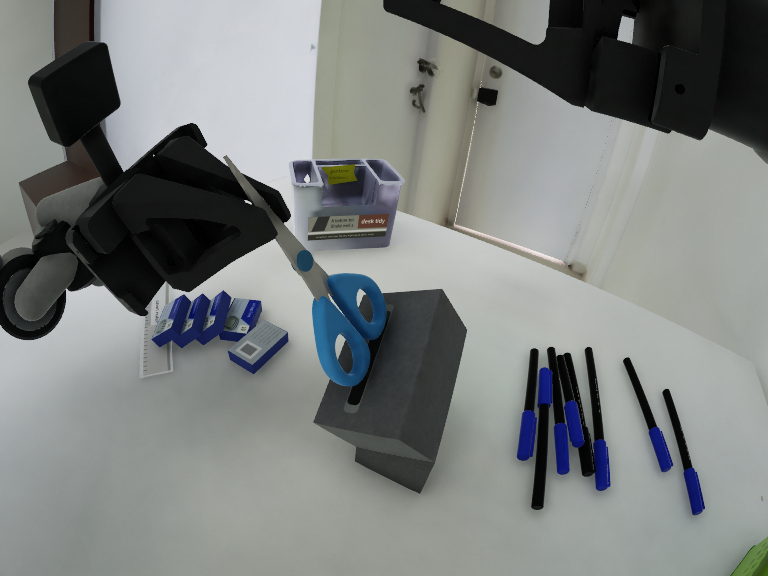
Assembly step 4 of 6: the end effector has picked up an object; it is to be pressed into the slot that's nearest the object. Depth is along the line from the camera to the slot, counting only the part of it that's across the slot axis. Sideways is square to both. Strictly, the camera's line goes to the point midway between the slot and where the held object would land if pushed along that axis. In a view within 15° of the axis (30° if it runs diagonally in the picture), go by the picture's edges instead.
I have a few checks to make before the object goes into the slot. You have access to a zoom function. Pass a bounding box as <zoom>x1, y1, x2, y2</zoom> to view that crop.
<zoom>60, 10, 500, 450</zoom>
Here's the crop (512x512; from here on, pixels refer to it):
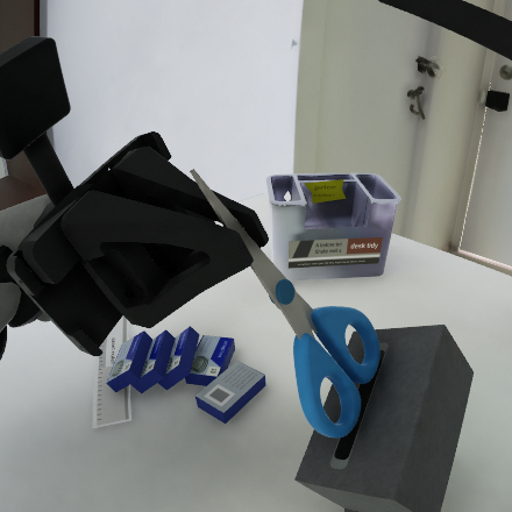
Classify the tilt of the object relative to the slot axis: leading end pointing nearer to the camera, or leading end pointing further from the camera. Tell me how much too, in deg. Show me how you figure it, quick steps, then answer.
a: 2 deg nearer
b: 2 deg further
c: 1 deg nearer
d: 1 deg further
If it were straight, the object would be seen about 45° from end-on
It's seen about 44° from end-on
Its rear end leans 45 - 44 = 1° nearer to the camera, so its leading end points further from the camera
Answer: d
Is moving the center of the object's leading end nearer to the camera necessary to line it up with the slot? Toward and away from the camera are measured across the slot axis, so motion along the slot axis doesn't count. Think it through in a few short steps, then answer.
Leading end at x=362, y=394, slot at x=360, y=401
Gap along the axis ≈ 3.9 mm
Pushed straight in, it lands at x=366, y=398
Its miss has a component of 1.9 px nearer to the camera
Scale that way ≈ 1.43 px/mm
Offset = 1.9 / 1.43 = 1.3 mm
Answer: no
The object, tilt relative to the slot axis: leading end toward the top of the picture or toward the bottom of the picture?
down
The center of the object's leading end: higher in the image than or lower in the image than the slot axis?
higher
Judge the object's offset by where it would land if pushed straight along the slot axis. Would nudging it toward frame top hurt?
Yes
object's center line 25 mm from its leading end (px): x=338, y=365
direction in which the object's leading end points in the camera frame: [0.41, 0.65, 0.64]
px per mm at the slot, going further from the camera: 1.4
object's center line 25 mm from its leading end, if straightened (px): x=335, y=367
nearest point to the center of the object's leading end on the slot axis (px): x=356, y=398
